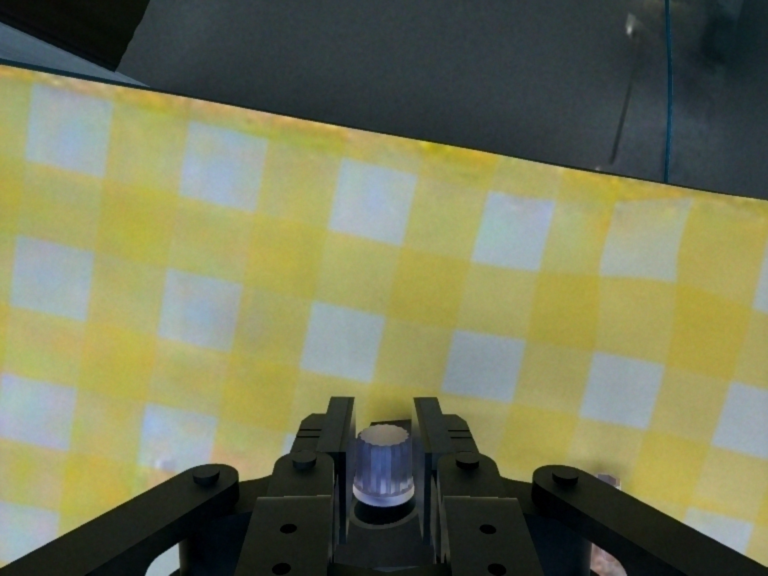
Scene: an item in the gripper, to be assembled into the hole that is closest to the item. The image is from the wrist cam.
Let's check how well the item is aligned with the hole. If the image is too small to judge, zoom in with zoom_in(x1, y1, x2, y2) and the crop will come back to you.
zoom_in(330, 380, 510, 560)
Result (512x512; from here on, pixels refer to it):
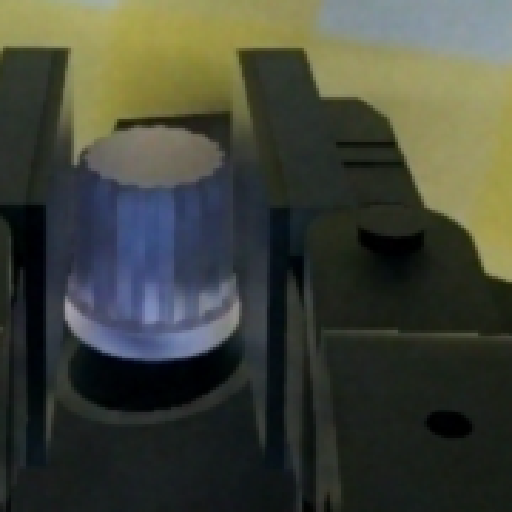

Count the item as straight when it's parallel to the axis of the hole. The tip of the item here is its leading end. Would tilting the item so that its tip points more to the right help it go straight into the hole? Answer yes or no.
yes

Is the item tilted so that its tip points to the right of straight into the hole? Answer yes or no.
no

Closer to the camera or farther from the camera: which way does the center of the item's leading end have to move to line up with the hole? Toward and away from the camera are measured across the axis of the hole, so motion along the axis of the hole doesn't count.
farther

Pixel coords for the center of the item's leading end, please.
x=152, y=311

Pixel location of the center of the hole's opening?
x=156, y=357

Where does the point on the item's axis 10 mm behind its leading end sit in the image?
x=153, y=216

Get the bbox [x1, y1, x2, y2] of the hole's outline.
[68, 308, 244, 411]

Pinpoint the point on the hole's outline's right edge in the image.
x=243, y=340

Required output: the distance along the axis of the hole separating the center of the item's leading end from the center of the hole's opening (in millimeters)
7

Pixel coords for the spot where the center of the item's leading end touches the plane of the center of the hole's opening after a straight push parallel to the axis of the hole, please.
x=162, y=372
